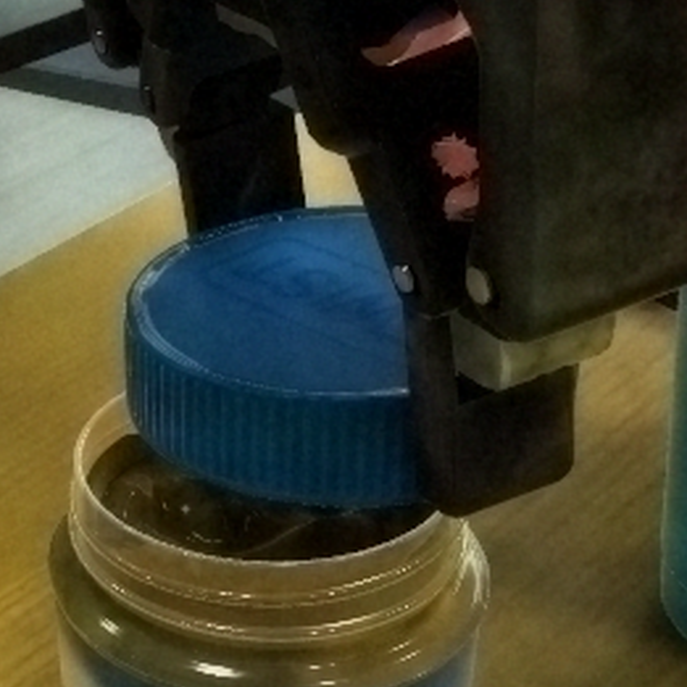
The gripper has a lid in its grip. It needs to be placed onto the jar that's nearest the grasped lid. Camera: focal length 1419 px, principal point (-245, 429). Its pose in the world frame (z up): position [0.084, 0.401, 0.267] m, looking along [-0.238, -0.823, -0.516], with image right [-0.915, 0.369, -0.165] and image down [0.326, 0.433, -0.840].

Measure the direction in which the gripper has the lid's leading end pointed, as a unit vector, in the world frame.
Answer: [-0.01, 0.02, -1.00]

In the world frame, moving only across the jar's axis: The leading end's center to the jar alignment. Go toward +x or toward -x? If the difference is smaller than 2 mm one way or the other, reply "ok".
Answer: +x

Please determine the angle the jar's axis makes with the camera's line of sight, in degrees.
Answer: 56

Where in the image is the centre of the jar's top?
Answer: (261, 452)

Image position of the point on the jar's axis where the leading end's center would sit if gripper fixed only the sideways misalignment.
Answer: (261, 428)

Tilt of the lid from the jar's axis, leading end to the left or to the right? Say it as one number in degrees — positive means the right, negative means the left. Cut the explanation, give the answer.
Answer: +1

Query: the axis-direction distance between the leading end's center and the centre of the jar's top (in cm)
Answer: 0.48

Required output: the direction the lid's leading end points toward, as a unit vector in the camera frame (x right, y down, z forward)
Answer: [0.18, 0.84, 0.51]

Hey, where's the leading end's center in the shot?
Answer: (338, 389)

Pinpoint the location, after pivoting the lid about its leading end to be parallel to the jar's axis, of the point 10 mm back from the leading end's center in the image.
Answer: (341, 339)

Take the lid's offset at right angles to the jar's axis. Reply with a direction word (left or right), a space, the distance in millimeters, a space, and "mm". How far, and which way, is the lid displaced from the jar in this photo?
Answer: right 12.2 mm

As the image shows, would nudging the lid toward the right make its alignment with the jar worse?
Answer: Yes

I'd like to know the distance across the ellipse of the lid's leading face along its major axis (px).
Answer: 448

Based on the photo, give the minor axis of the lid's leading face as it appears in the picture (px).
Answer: 213

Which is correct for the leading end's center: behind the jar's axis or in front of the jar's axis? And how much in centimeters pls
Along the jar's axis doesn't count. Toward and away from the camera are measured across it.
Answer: 1.38 cm behind

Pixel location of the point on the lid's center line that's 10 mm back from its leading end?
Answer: (340, 339)

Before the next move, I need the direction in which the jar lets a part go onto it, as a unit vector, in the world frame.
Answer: [0.00, 0.00, -1.00]

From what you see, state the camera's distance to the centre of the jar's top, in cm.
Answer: 26.1 cm
